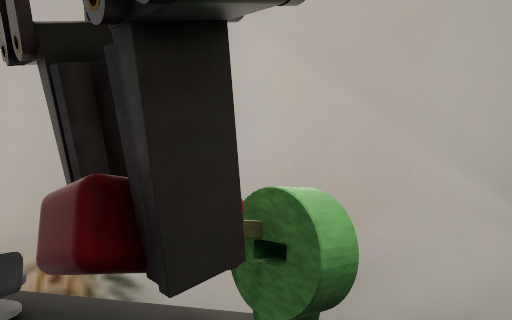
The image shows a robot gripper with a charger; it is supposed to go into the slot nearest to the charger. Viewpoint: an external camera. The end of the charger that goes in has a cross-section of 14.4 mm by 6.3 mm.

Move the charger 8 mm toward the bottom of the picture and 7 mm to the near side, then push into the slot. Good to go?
No. Tilt the charger's back end 4 degrees toward the bottom of the picture, pivoting on its leading end. Turn it 10 degrees clockwise, as seen from its back end. Then make that move, and push it straight in.

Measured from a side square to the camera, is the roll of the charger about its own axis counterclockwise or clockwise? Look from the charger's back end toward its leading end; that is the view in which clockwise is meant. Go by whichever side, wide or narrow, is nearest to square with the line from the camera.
counterclockwise

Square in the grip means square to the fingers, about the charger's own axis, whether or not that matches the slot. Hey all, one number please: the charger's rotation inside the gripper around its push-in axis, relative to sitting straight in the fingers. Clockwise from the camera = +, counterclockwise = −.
-15°

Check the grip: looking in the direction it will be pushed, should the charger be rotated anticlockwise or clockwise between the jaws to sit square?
It should be rotated clockwise between the jaws.
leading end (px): [249, 231]
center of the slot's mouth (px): [269, 252]
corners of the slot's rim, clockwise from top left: [254, 238], [286, 244], [286, 268], [253, 260]
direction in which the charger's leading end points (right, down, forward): [0.73, 0.14, 0.67]
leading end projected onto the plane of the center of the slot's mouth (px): [253, 230]
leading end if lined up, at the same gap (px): [265, 253]
